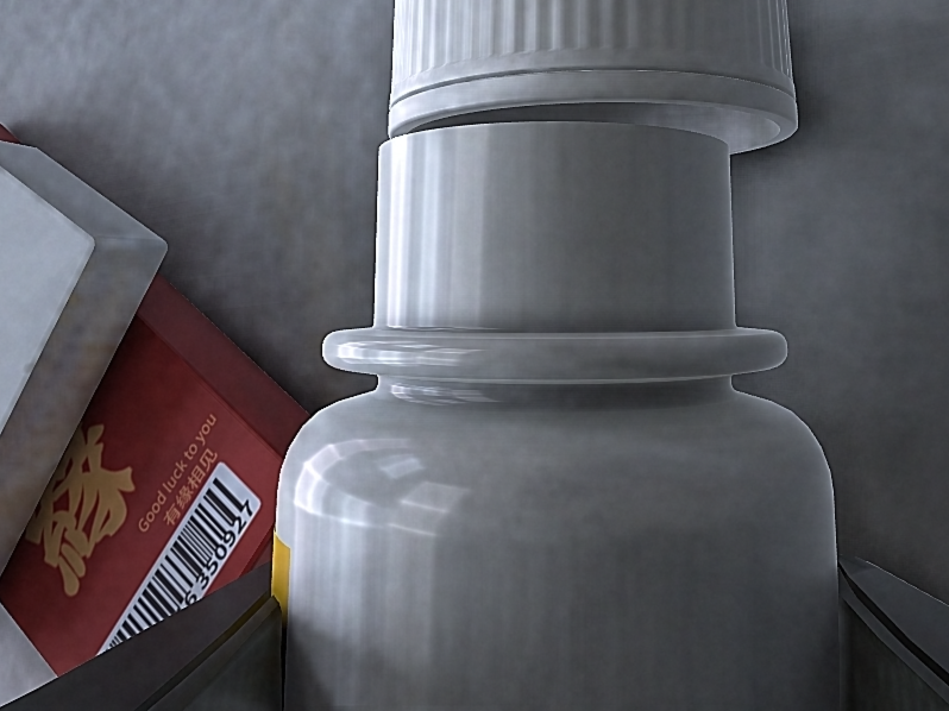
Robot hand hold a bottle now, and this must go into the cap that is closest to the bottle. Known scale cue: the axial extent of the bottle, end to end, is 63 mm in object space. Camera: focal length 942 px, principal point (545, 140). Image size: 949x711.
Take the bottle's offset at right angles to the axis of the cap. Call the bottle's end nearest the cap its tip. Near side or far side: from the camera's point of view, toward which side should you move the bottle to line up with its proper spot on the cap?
Far side
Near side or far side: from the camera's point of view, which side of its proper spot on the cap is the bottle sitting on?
Near side
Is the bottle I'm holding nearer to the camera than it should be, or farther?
It's nearer than it should be.
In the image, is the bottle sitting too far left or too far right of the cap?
Left
